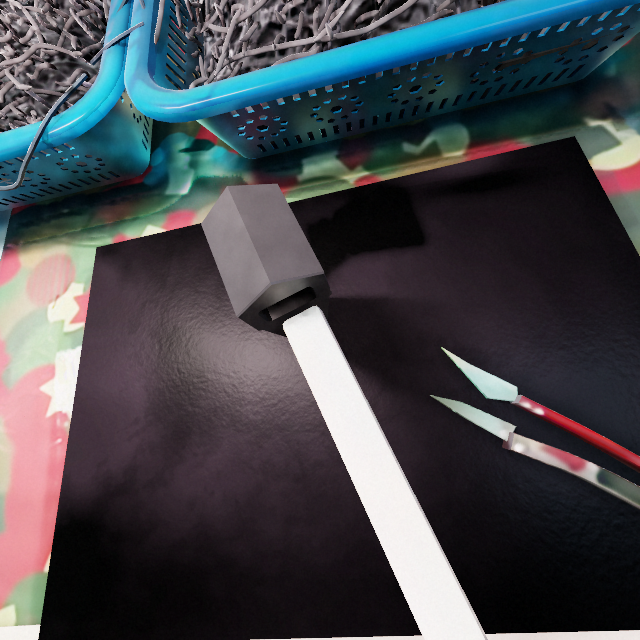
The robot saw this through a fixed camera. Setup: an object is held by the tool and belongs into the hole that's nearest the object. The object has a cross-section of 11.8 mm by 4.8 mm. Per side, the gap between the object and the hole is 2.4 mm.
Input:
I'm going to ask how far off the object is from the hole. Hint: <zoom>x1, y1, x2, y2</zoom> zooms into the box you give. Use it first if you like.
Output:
<zoom>200, 230, 460, 490</zoom>
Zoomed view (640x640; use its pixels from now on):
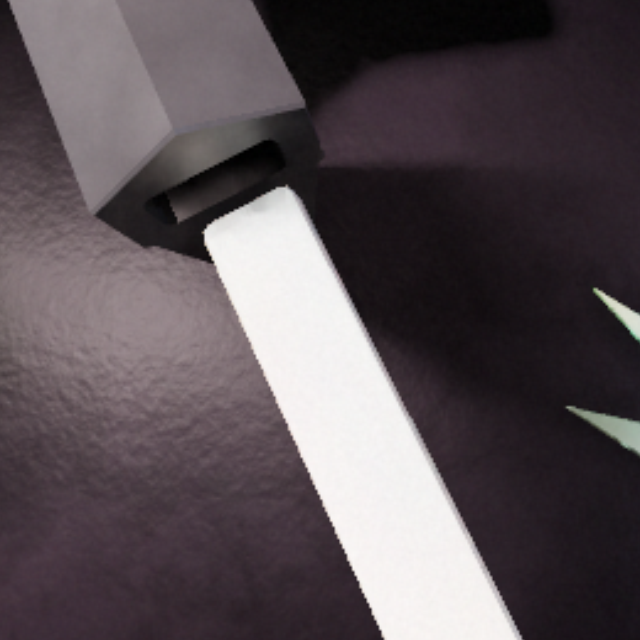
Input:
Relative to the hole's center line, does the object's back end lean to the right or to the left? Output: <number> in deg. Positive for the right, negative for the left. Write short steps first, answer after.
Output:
Leading end at x=247, y=208
30 mm back along its center line: x=364, y=452
If it were straight, that would be at x=362, y=454
The difference has a component of 2.7 px to the right
At about 9.64 px/mm, that's 2.7 / 9.64 = 0.3 mm
Its back end leans asin(0.3 / 30) = 1° that way, so its leading end points to the left
=> 1
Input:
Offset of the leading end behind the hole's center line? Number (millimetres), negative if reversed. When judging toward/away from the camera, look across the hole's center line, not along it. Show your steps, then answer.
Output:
Leading end at x=247, y=208, hole at x=218, y=184
Gap along the axis ≈ 3.2 mm
Pushed straight in, it lands at x=236, y=185
Its miss has a component of 8.9 px away from the viewer
Scale that way ≈ 3.51 px/mm
Offset = 8.9 / 3.51 = 2.5 mm
=> 2.5
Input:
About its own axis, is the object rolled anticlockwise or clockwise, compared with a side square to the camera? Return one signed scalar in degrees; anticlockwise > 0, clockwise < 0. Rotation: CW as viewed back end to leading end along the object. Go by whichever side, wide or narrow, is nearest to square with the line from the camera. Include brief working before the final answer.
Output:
Across its leading end, its midline runs from x=203, y=232 to x=291, y=184
Square to the camera, that would run from x=201, y=230 to x=292, y=186
So it's rolled about 8° anticlockwise
=> 8
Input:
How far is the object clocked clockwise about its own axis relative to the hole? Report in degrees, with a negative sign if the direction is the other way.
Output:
-3
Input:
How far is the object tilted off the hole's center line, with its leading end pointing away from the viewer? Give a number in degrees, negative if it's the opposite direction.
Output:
-3
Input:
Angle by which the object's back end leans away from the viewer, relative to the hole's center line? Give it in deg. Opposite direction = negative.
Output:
3
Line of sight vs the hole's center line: 66°
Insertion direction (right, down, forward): [-0.42, -0.85, 0.33]
